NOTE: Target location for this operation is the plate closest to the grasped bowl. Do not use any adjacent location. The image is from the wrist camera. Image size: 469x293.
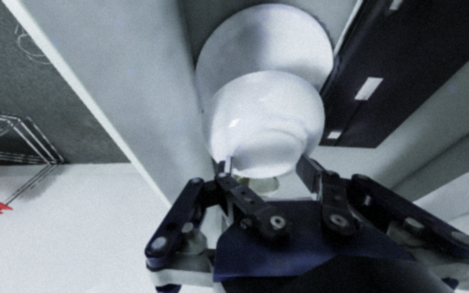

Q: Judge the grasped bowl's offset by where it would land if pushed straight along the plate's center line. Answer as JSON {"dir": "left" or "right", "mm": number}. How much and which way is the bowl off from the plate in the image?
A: {"dir": "left", "mm": 11}
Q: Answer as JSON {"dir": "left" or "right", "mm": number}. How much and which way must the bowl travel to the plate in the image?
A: {"dir": "right", "mm": 11}
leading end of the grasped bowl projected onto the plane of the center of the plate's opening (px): (256, 106)
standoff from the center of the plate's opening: 52 mm
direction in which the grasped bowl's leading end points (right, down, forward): [-0.02, -0.72, 0.69]
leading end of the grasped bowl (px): (260, 131)
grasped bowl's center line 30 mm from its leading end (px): (264, 151)
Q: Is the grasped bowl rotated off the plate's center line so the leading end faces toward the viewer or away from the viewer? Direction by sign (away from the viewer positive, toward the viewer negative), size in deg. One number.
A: 0.4
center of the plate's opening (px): (261, 91)
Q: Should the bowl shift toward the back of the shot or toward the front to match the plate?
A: Toward the front
